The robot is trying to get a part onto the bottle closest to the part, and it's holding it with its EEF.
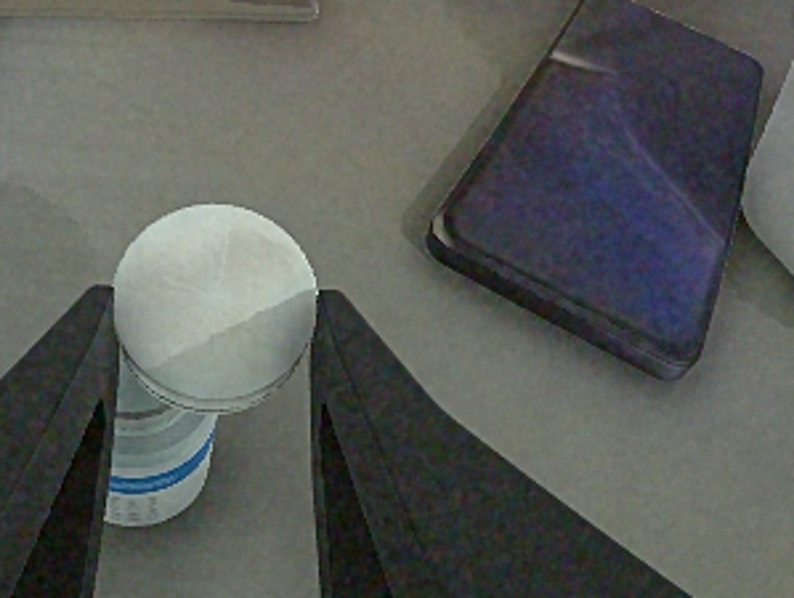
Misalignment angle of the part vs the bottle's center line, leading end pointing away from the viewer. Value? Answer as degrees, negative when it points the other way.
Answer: 21
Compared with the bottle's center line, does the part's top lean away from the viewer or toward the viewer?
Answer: Toward
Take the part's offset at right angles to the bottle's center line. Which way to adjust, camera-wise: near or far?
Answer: Far.
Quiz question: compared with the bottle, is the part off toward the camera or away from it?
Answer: Toward it
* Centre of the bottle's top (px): (131,360)
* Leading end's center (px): (212,319)
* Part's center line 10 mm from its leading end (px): (214,302)
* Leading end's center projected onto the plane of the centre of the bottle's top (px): (206,371)
